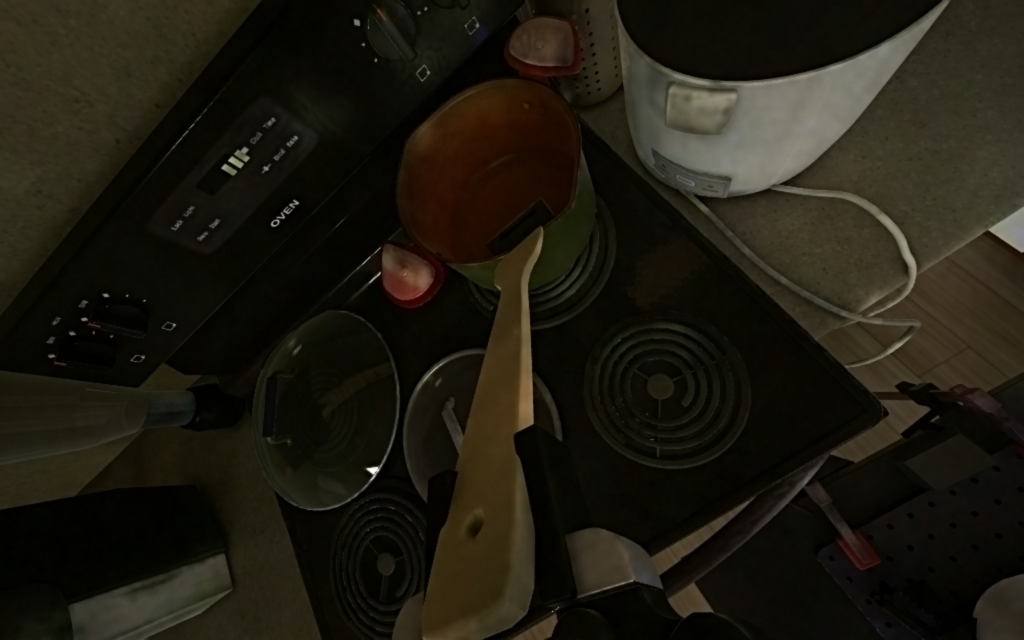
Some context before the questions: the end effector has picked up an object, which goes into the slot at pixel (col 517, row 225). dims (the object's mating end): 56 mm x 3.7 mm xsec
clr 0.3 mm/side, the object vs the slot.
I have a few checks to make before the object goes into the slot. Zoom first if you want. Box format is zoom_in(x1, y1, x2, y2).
zoom_in(430, 170, 630, 370)
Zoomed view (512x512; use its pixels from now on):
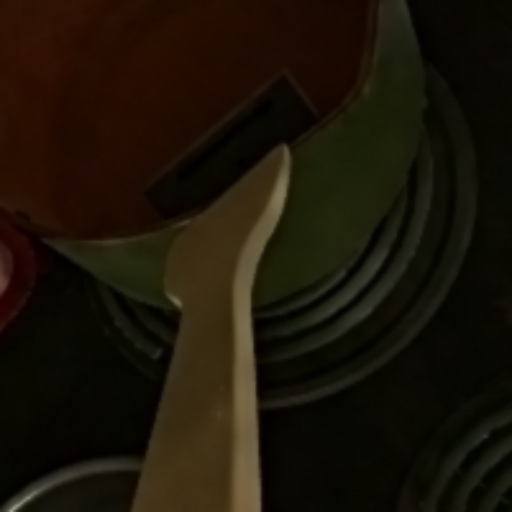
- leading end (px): (229, 191)
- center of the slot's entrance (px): (223, 141)
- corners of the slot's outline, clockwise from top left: (174, 175), (268, 97), (274, 105), (180, 183)
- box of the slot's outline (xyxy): [174, 97, 274, 183]
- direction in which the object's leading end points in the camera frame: [0.05, -0.44, 0.90]
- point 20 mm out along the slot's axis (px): (221, 148)
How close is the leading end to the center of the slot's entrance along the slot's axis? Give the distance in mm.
Hard to tell when looking along the axis: roughly 82 to 126 mm. A look from the side would help.
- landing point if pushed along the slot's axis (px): (239, 149)
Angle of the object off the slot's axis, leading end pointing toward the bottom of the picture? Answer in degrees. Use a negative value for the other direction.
-1
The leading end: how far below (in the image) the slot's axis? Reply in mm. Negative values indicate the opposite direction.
3.7
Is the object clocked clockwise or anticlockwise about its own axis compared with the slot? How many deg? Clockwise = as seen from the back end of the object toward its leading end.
3° anticlockwise
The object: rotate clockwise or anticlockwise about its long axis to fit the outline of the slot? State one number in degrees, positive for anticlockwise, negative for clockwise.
-3
